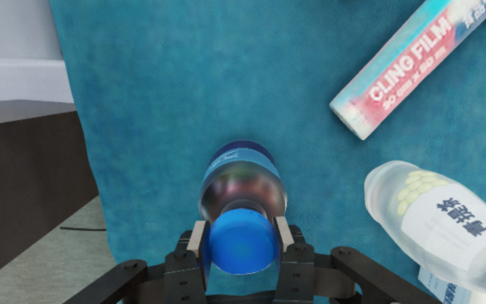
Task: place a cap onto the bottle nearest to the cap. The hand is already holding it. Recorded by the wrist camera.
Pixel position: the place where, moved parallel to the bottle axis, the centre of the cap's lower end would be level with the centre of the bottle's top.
(242, 226)

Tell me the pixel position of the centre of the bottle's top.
(243, 229)

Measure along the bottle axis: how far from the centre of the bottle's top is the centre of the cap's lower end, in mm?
14.7 mm

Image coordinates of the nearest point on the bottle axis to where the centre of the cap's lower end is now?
(242, 240)

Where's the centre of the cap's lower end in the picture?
(242, 237)

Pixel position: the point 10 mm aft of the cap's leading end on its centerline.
(242, 247)

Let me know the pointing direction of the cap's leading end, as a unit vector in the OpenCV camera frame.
[-0.11, -0.47, 0.88]

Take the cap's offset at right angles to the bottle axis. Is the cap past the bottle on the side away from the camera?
No

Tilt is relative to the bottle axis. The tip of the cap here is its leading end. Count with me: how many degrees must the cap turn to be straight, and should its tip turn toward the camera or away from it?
7 degrees, away from the camera.

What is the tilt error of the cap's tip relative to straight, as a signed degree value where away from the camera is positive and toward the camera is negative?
-7°

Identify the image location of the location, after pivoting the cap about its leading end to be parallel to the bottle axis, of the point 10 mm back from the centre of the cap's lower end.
(242, 245)
